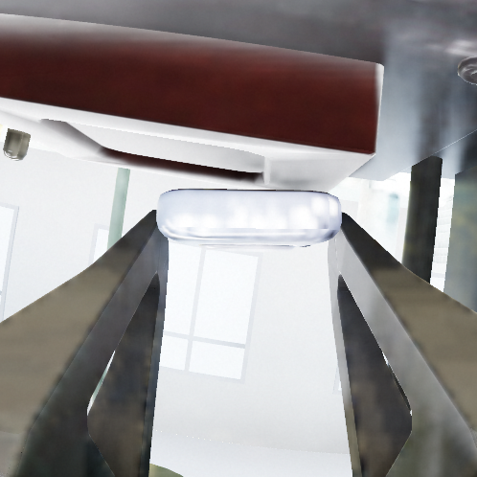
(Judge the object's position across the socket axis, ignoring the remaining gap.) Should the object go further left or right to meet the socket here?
left
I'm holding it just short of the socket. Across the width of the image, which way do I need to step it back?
To the left.
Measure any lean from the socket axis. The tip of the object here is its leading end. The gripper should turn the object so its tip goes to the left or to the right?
So the tip goes to the right.
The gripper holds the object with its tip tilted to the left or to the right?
The tip is tilted to the left.
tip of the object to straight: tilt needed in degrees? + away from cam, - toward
-3°
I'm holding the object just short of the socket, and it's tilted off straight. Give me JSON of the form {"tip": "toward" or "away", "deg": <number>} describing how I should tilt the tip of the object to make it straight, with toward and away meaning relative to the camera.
{"tip": "toward", "deg": 3}
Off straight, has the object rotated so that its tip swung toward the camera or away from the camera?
Away from the camera
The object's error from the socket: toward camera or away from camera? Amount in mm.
Away from camera, 4 mm.
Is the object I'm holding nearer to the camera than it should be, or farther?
It's farther than it should be.
